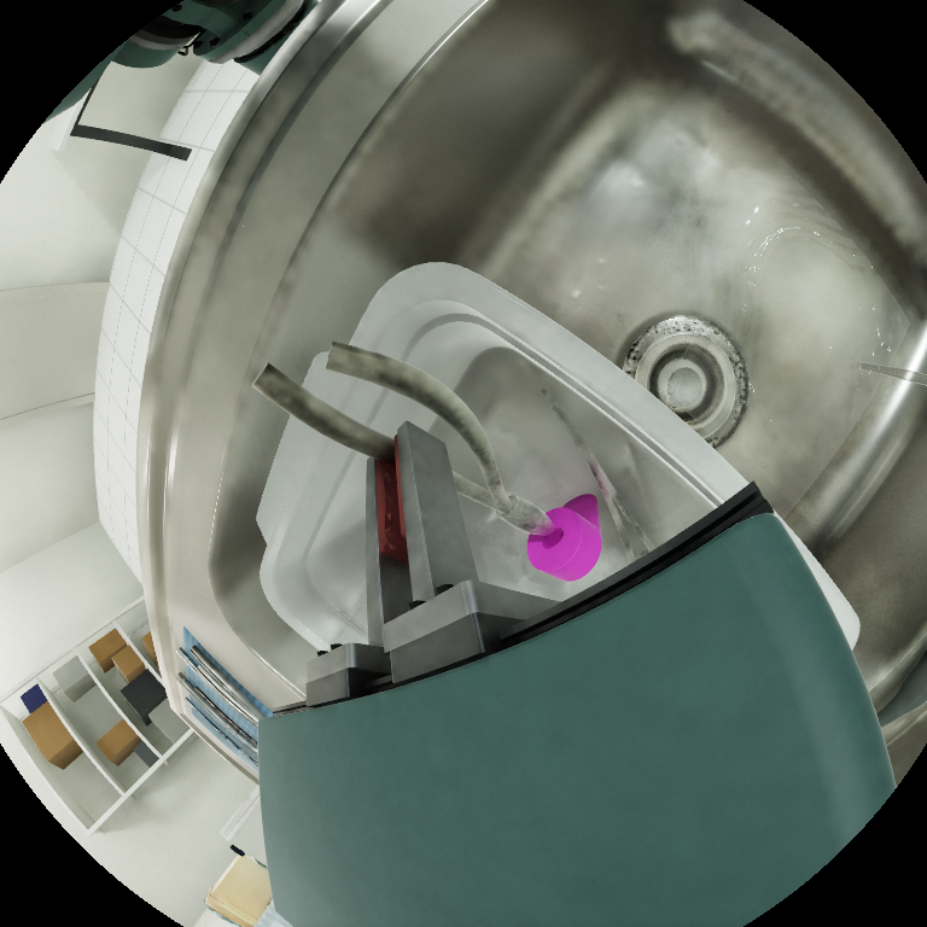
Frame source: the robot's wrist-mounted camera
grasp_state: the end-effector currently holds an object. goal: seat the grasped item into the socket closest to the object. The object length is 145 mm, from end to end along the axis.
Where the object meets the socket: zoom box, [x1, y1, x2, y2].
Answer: [480, 460, 620, 600]
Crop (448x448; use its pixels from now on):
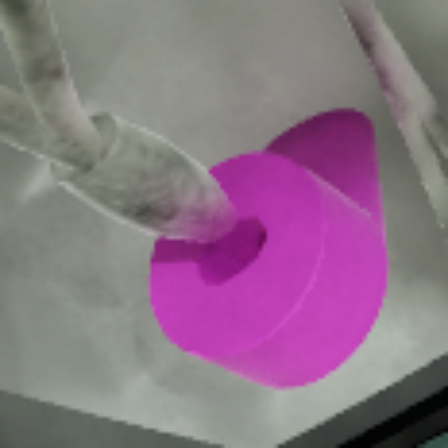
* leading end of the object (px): (219, 224)
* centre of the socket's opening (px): (231, 251)
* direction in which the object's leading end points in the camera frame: [0.69, 0.42, 0.58]
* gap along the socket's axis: 9.8 mm
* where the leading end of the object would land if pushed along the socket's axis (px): (255, 246)
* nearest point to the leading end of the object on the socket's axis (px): (195, 230)
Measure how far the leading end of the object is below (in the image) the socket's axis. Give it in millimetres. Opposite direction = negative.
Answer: -2.7
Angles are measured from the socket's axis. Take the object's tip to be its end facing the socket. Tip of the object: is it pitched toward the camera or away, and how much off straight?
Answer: Away, 6°
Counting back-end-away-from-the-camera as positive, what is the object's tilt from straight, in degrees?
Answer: -6 degrees
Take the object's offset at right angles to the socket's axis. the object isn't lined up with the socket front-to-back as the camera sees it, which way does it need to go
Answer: back, away from the camera
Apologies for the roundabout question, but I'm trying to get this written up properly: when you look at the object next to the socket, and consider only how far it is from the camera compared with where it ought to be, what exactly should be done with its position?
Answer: Move it farther from the camera
